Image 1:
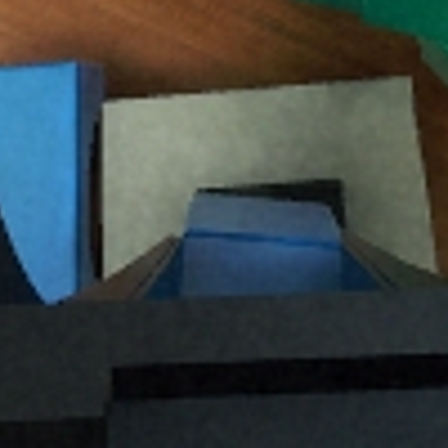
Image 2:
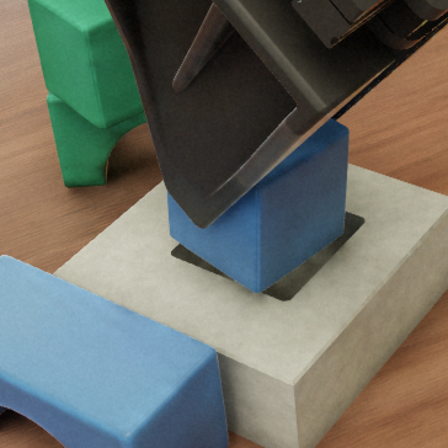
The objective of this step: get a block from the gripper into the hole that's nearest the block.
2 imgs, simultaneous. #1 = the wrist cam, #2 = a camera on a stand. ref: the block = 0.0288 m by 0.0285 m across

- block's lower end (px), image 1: (255,274)
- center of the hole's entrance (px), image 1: (275,271)
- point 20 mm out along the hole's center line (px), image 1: (276,296)
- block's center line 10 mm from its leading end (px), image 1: (256,291)
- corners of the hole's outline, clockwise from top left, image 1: (191,190), (345,177), (364,358), (199,372)
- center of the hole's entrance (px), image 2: (268,236)
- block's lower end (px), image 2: (256,235)
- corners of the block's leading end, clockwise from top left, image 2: (166,236), (255,179), (346,234), (257,297)
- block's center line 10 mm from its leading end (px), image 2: (256,200)
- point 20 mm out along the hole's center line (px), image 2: (261,165)
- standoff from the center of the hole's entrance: 3.0 mm
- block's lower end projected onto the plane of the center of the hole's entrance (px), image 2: (257,245)
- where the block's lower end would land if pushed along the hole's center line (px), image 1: (256,271)

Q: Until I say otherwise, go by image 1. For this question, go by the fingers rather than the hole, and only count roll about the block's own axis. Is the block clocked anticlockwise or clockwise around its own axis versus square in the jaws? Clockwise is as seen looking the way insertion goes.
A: clockwise

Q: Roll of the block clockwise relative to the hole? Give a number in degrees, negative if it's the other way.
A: +9

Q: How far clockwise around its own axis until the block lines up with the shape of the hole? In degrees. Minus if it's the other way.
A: -9

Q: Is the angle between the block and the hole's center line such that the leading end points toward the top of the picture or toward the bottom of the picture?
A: up

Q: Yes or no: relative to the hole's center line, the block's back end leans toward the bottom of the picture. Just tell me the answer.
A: yes

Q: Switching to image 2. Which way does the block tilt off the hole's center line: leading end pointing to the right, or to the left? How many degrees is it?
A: left, 5°

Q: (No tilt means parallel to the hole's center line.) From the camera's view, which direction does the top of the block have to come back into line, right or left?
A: Left
